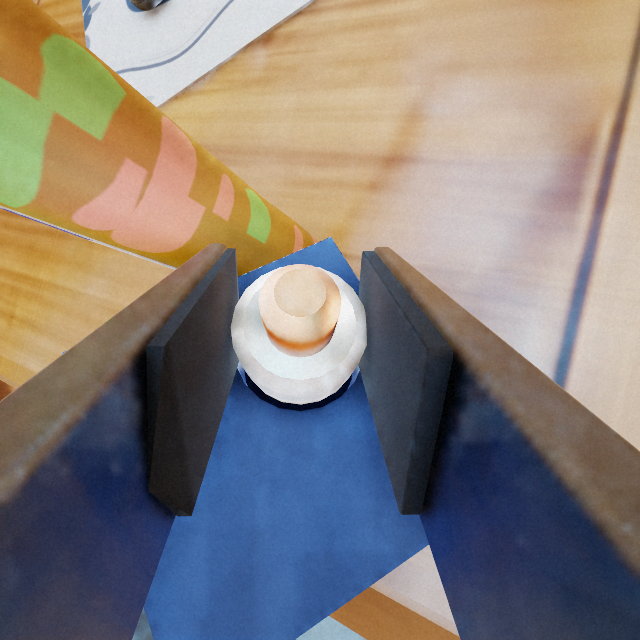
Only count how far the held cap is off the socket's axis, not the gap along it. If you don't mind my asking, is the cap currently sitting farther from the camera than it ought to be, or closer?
closer
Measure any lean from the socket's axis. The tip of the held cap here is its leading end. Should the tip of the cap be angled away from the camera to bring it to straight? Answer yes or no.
no
